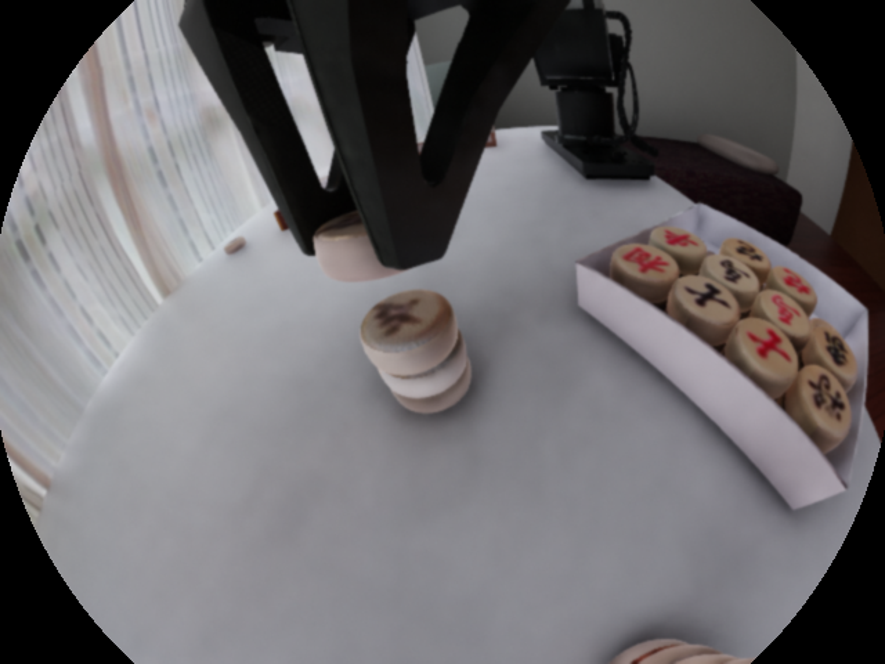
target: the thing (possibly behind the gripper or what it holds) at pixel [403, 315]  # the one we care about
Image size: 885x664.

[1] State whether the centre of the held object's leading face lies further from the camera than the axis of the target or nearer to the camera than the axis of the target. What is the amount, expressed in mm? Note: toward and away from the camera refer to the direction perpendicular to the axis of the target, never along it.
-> 1 mm nearer

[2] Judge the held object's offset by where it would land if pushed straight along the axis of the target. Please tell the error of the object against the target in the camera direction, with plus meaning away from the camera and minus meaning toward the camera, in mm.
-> -1 mm

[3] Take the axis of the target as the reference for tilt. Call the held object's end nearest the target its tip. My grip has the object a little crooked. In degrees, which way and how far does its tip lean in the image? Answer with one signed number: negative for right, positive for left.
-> 6°

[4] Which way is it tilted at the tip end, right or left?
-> left

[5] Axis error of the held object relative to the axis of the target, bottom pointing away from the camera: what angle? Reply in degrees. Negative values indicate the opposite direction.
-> -6

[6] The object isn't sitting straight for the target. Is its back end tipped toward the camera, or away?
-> Away

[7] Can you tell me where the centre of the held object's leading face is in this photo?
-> (379, 258)

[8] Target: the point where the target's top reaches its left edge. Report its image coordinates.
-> (358, 333)

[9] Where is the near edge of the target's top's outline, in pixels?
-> (415, 347)

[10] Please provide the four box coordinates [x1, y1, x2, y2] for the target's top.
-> [358, 287, 450, 351]

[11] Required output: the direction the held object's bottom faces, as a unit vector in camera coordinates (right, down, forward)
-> [0.12, 0.81, 0.58]

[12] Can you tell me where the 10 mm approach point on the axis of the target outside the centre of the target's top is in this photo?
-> (392, 285)

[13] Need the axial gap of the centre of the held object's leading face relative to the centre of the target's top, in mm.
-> 19

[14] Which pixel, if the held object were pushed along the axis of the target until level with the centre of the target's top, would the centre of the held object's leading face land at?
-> (401, 320)

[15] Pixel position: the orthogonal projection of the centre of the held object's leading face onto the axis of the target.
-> (381, 254)

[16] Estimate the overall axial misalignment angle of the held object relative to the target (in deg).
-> 9
